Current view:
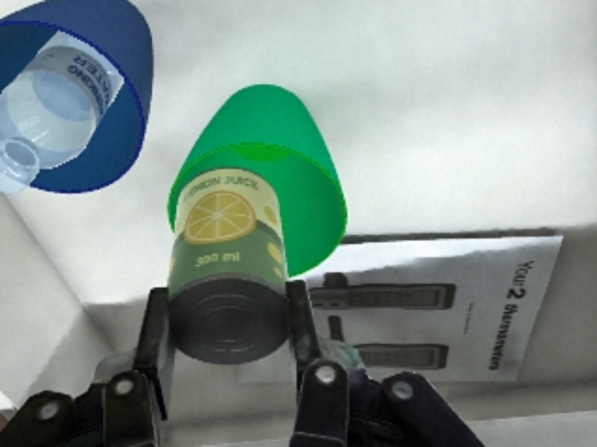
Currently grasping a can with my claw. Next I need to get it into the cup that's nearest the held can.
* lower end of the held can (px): [228, 206]
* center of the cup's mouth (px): [256, 219]
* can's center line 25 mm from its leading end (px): [228, 247]
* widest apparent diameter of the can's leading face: 100 px
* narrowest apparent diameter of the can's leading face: 78 px
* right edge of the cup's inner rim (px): [342, 229]
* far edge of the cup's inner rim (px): [247, 278]
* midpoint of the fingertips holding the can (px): [228, 302]
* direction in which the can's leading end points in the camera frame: [-0.02, -0.56, 0.83]
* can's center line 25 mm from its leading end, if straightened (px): [221, 248]
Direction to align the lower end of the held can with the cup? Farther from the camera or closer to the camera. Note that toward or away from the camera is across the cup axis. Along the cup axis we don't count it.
farther
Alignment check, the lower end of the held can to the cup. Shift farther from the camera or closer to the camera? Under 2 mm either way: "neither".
farther
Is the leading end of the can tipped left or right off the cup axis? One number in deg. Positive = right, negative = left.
-6
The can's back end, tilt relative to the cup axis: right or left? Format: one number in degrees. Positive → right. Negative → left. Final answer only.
6
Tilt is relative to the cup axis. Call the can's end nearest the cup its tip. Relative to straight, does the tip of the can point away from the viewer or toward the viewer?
away
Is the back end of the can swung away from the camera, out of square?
No
